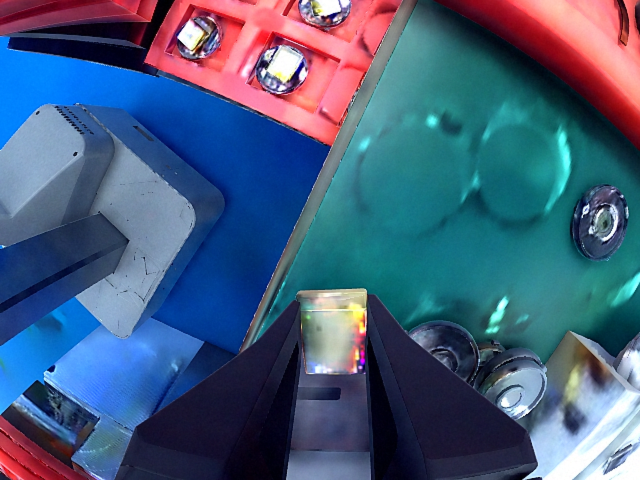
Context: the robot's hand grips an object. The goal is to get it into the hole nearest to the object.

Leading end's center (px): (337, 371)
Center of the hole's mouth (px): (306, 393)
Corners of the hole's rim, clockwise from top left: (276, 386), (341, 387), (339, 400), (272, 398)
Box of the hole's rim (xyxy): [272, 386, 341, 400]
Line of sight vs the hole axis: 48°
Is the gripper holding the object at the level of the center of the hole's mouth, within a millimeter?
No
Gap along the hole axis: 12 mm
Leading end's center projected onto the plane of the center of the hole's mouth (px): (339, 393)
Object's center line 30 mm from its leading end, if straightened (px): (331, 302)
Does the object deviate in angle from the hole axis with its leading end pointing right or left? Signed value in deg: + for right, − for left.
-1
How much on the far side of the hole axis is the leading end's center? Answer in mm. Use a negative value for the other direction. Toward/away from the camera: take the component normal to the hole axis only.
-3
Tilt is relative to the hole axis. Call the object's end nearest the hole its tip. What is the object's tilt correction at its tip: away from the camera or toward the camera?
The tip needs 3° away from the camera.
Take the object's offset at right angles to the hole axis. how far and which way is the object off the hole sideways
13 mm right
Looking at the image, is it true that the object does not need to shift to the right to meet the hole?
Yes
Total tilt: 3°
